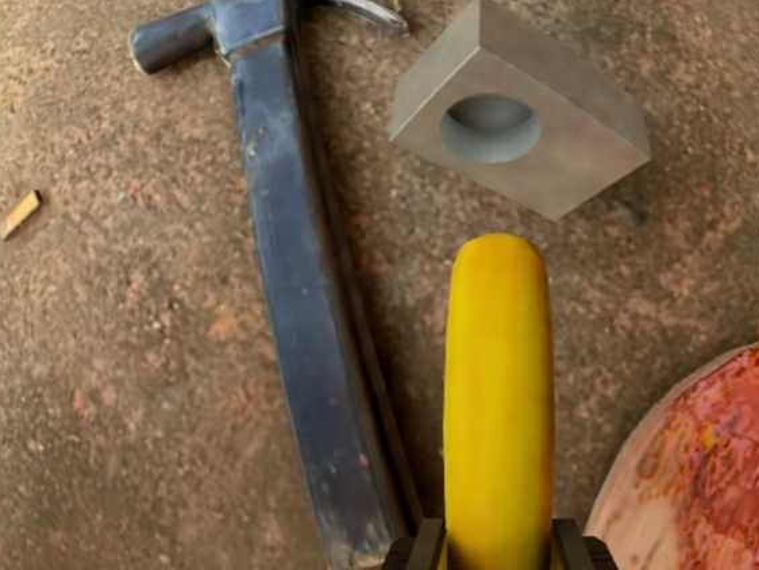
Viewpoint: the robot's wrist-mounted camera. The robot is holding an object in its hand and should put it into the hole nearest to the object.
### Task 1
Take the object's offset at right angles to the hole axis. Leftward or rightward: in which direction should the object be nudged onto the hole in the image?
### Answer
Leftward
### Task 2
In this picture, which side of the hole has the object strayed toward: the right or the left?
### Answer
It has strayed toward the right.
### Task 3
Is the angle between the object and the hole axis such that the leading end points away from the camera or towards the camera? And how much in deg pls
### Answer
10° towards
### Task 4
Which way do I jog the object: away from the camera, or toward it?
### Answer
toward
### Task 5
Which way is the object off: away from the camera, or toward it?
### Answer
away
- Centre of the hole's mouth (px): (490,129)
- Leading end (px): (499,243)
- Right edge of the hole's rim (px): (541,130)
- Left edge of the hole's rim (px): (439,130)
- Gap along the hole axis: 32.6 mm
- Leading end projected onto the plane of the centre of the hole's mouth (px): (499,155)
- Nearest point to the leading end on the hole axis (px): (490,218)
